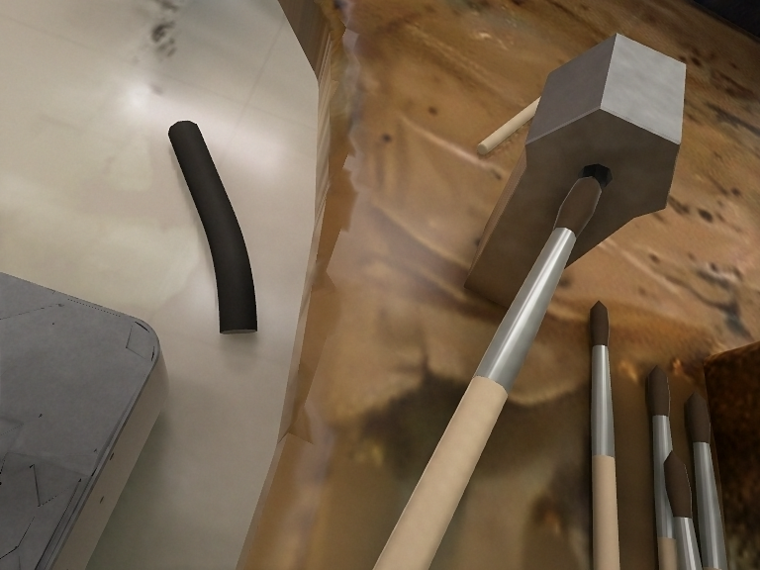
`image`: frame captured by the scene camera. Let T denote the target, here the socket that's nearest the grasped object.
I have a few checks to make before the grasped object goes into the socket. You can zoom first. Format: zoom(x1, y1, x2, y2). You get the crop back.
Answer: zoom(510, 110, 660, 260)
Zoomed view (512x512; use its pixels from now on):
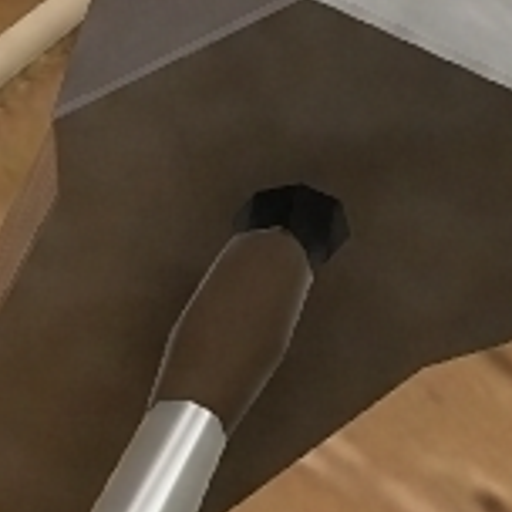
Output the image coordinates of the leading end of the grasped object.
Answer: (284, 225)
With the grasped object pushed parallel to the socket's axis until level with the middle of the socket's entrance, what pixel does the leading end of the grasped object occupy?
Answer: (290, 197)
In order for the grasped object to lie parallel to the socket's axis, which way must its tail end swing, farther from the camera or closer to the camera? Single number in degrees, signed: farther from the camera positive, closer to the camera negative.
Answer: -0.6
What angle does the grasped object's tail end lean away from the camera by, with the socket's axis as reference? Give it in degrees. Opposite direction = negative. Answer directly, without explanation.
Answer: 0.6
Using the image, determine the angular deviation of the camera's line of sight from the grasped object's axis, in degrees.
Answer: 41.0°
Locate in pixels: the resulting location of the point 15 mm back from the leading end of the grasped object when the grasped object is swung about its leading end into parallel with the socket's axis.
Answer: (248, 398)
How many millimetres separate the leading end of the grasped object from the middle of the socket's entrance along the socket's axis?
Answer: 2.7 mm
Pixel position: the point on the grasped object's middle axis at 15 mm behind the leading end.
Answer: (203, 391)
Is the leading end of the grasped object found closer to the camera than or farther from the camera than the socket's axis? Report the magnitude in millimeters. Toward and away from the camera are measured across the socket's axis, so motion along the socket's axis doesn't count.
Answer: Closer, 2.4 mm
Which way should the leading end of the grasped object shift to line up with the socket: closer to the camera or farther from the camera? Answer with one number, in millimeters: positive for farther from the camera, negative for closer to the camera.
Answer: 2.4
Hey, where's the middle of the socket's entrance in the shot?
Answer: (290, 228)
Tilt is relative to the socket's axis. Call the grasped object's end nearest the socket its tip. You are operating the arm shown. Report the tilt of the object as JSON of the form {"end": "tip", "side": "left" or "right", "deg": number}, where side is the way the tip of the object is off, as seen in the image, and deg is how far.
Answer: {"end": "tip", "side": "right", "deg": 9.2}
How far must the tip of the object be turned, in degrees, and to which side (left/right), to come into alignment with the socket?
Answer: 9.2 degrees, left
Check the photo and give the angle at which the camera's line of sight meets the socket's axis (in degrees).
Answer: 39.6°
